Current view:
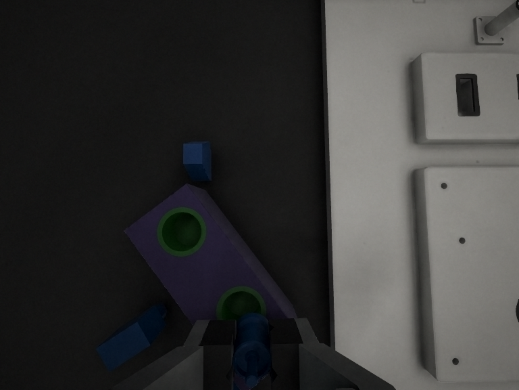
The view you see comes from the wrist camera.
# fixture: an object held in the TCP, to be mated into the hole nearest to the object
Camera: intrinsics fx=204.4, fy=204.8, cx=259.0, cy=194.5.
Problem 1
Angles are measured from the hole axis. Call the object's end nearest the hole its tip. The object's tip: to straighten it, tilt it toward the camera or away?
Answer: Away, by 6°.
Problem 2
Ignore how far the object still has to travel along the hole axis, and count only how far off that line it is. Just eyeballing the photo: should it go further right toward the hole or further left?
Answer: It should go further left.
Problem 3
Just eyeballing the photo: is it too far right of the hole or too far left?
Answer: It's too far right.
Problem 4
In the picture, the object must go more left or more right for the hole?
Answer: More left
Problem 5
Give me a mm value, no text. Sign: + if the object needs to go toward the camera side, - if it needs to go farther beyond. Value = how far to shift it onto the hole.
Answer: 4
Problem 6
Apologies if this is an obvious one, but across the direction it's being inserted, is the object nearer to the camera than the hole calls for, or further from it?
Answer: further
